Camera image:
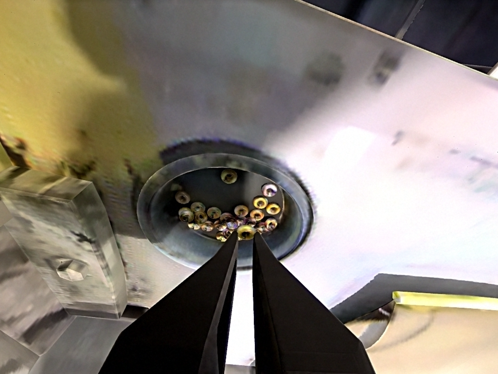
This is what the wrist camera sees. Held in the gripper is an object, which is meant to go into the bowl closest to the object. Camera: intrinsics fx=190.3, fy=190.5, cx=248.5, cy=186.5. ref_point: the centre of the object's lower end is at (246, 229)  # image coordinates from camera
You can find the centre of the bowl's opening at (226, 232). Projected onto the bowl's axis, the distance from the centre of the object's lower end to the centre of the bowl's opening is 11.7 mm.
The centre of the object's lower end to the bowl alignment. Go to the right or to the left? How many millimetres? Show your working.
Leading end at (246, 229), bowl at (226, 232)
Gap along the axis ≈ 11.7 mm
Pushed straight in, it lands at (246, 215)
Its miss has a component of 18.9 px to the right
Scale that way ≈ 1.51 px/mm
Offset = 18.9 / 1.51 = 12.5 mm
Answer: 12.5 mm left
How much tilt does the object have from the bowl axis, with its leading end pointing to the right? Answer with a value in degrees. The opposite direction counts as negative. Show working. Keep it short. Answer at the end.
Leading end at (246, 229)
10 mm back along its center line: (245, 245)
If it were straight, that would be at (245, 244)
The difference has a component of 0.1 px to the left
At about 1.83 px/mm, that's 0.1 / 1.83 = 0.1 mm
Its back end leans asin(0.1 / 10) = 1° that way, so its leading end points to the right
Answer: 1
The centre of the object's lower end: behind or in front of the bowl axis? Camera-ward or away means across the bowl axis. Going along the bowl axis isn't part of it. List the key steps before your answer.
Leading end at (246, 229), bowl at (226, 232)
Gap along the axis ≈ 11.7 mm
Pushed straight in, it lands at (246, 215)
Its miss has a component of 18.2 px toward the viewer
Scale that way ≈ 1.02 px/mm
Offset = 18.2 / 1.02 = 17.8 mm
Answer: In front
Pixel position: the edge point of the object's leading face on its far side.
(245, 235)
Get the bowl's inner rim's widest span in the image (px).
155
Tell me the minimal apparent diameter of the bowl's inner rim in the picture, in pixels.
103
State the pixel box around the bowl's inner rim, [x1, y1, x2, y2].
[147, 167, 302, 271]
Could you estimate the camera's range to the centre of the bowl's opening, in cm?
13.5 cm
